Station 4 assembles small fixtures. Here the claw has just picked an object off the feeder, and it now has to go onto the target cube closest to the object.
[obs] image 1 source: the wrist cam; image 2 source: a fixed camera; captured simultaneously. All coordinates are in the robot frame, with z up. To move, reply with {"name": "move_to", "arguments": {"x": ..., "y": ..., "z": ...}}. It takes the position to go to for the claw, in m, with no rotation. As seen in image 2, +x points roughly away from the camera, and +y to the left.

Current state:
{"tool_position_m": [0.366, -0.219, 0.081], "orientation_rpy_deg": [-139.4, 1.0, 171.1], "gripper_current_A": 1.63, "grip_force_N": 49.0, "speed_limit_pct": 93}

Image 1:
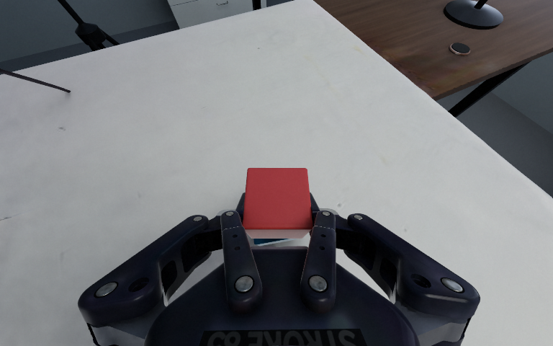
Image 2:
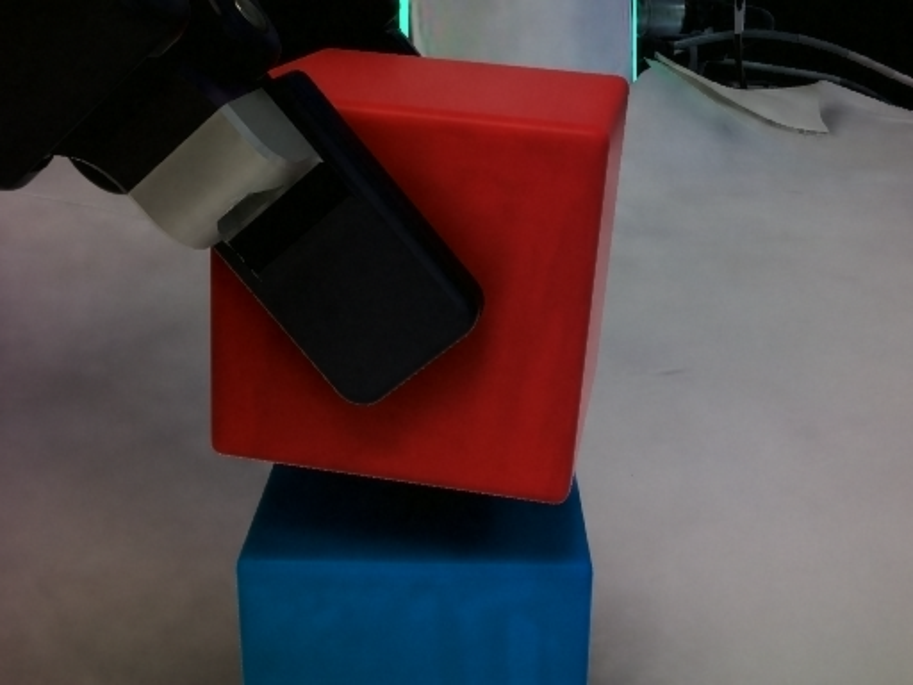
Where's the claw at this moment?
[0.366, -0.219, 0.081]
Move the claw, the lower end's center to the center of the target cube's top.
{"name": "move_to", "arguments": {"x": 0.369, "y": -0.219, "z": 0.067}}
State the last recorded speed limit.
93%
